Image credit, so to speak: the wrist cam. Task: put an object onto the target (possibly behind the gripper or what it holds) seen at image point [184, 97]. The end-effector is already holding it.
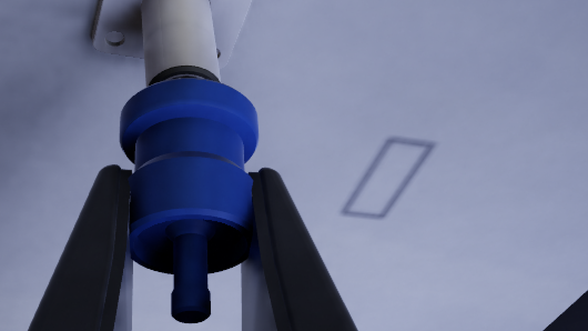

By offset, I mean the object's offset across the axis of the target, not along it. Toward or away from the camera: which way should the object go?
Away from the camera
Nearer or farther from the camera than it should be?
nearer
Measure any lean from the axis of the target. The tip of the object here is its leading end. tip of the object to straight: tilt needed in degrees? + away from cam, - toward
+7°
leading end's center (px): [189, 118]
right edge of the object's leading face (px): [257, 116]
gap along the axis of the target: 0.0064 m
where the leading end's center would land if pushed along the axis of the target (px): [184, 75]
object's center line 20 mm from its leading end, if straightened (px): [206, 285]
